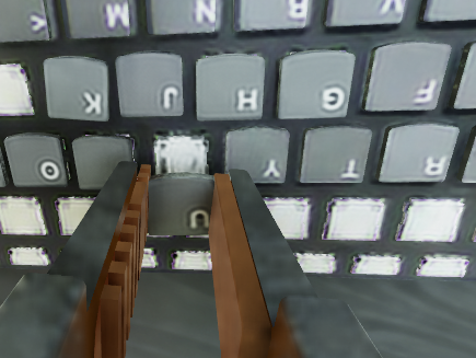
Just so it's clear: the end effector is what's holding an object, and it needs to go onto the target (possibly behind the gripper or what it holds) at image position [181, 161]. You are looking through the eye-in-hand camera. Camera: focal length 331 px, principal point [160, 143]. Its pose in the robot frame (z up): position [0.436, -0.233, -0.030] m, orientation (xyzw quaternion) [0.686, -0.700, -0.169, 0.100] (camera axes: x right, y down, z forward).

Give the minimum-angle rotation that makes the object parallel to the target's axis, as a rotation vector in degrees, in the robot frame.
[-1, 4, 0]

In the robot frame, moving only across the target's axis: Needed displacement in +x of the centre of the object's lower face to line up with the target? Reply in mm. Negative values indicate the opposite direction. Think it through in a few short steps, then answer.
Move right ≈ -0.4 mm, along [-0.08, -1.00, 0.00]
Move away from the camera ≈ -2.9 mm, along [-1.00, 0.08, 0.00]
x: -0.4 × -0.08 + -2.9 × -1.0 = 2.9 mm
Final answer: +2.9

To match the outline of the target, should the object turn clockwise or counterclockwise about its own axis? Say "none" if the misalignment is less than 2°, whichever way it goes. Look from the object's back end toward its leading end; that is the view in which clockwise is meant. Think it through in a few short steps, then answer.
Across its leading end, its midline runs from [145, 203] to [215, 201]
Matched to the target, that would run from [145, 202] to [215, 202]
So it's rolled about 1° counterclockwise
Final answer: none

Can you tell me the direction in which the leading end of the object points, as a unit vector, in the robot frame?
[0.06, 0.02, -1.00]

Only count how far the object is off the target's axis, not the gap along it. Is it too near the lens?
No

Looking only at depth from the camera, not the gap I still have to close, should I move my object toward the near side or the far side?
Toward the near side.

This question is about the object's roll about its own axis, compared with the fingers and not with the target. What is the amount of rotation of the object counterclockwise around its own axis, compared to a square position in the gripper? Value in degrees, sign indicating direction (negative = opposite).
+7

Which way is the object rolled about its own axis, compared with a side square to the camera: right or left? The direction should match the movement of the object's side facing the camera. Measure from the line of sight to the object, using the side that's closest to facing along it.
left

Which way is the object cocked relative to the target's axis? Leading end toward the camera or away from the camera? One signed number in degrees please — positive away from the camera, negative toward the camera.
-3

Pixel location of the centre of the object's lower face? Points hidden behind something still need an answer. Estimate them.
[180, 202]

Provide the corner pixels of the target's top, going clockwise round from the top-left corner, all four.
[153, 137], [208, 136], [208, 184], [156, 184]

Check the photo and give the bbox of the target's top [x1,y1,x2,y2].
[153, 136, 208, 184]

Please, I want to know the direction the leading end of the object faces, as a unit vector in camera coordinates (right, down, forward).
[0.07, -0.43, 0.90]

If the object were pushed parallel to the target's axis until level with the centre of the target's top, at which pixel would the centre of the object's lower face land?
[182, 171]
